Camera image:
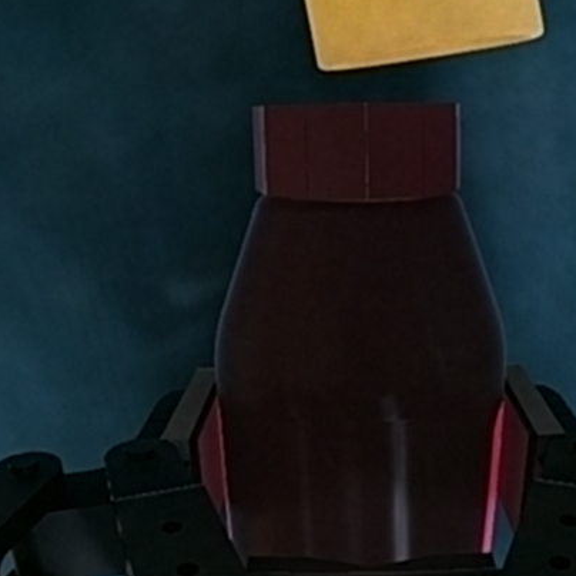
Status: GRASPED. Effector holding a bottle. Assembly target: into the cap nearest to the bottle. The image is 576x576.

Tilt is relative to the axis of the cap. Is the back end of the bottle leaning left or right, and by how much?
Left, 9°
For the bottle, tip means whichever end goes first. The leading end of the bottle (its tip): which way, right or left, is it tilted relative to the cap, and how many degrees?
Right, 9°
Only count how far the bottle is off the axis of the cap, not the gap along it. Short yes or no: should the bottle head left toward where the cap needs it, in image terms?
No
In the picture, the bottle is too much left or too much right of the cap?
Too much left
